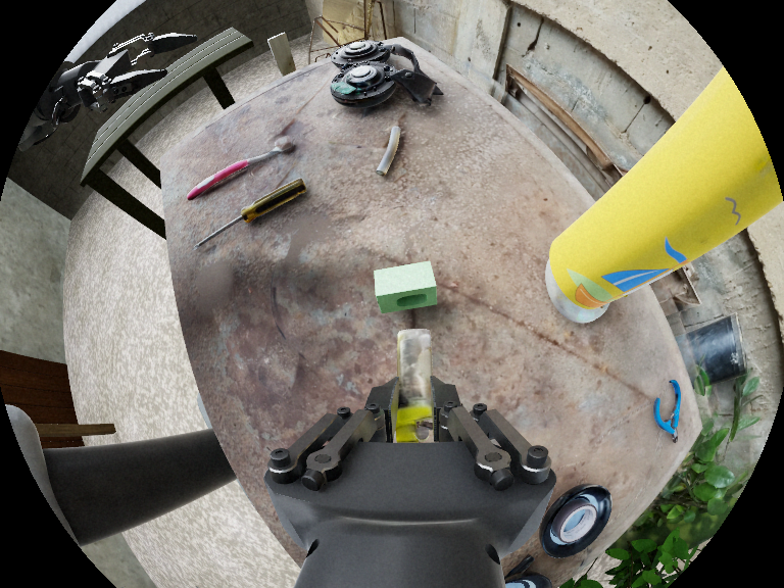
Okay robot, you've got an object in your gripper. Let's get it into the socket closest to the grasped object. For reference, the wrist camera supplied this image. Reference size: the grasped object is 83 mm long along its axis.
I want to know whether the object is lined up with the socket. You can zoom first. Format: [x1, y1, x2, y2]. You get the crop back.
[320, 280, 520, 480]
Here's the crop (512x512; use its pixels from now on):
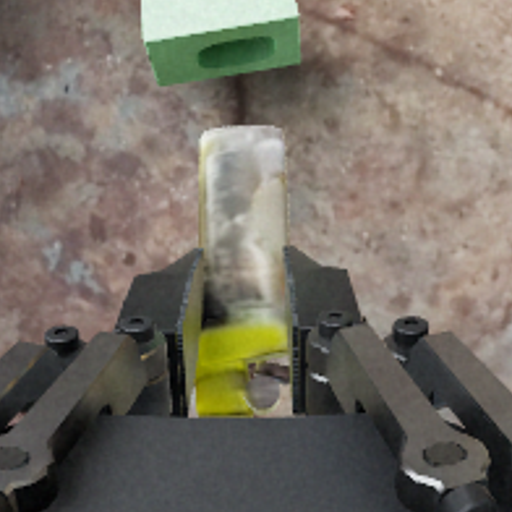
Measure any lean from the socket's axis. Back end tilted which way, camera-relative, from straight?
Toward the camera.
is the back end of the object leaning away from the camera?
no
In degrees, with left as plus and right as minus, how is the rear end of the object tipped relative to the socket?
+6°
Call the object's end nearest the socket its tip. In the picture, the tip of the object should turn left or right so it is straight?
left
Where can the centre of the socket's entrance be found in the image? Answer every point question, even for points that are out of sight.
(236, 53)
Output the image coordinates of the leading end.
(241, 135)
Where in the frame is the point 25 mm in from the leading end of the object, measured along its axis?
(243, 209)
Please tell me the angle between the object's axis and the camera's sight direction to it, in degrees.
54
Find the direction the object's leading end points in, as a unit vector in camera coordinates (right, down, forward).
[0.02, -0.71, 0.70]
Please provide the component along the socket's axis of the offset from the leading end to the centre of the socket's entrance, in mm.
30.5
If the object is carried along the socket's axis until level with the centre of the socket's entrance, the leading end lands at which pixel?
(229, 54)
